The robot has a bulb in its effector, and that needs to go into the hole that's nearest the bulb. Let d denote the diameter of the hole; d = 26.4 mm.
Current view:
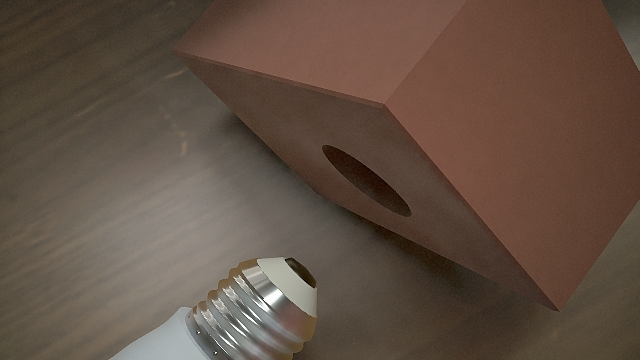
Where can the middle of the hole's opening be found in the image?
(366, 181)

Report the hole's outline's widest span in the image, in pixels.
113 px

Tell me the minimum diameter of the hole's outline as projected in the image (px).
23 px

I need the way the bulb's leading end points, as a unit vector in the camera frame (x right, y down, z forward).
[0.69, -0.72, -0.01]

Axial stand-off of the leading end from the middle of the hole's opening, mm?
24.3 mm

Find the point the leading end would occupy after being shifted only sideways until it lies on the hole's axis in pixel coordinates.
(301, 262)

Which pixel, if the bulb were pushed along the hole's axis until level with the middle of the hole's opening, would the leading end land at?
(368, 188)

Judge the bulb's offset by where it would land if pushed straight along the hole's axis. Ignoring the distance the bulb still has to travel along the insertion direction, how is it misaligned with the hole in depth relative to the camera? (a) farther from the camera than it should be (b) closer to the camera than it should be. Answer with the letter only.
a

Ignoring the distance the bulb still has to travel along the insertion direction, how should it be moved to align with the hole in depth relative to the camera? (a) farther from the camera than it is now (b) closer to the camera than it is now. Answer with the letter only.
b

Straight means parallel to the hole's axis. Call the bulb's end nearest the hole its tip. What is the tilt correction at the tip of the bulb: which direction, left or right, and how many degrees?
Left, 5°

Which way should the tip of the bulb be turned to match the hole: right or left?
Left

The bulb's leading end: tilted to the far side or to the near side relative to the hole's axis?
Near side

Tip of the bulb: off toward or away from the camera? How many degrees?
Toward, 10°

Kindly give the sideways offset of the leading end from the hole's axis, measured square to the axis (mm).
5.3 mm
